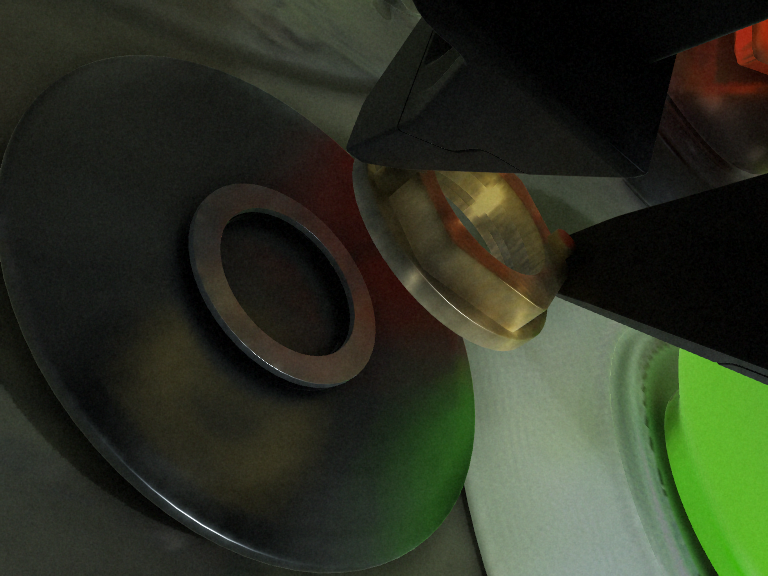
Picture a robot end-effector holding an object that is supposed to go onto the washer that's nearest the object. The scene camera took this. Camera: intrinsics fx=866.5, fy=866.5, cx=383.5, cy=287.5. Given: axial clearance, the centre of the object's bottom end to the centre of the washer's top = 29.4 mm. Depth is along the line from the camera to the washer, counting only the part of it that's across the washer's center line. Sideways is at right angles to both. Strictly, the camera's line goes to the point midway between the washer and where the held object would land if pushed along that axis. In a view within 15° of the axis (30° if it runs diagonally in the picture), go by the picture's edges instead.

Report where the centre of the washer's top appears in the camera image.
(291, 279)
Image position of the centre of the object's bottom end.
(446, 242)
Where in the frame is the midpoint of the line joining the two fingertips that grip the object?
(454, 204)
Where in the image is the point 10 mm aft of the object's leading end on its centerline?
(487, 210)
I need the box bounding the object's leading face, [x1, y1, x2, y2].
[351, 142, 531, 351]
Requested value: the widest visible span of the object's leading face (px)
255
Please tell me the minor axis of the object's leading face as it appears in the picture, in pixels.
109
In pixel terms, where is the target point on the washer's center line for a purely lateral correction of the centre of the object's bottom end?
(396, 197)
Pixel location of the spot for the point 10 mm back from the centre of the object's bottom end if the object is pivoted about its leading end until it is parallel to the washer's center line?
(488, 213)
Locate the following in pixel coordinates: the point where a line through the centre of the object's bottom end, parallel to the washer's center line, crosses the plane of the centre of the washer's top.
(340, 318)
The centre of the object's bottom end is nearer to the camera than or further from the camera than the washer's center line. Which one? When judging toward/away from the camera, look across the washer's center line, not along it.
further
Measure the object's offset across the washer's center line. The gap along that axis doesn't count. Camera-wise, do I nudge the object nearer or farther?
nearer
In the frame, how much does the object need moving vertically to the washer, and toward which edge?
11.9 mm, toward the top edge
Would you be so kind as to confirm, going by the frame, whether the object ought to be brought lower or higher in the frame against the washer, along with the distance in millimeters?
Higher, 11.9 mm
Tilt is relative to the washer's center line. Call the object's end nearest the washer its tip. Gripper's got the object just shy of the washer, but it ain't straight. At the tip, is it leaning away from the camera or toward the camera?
Toward
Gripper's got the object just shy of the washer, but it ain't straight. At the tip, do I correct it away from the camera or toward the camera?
Away
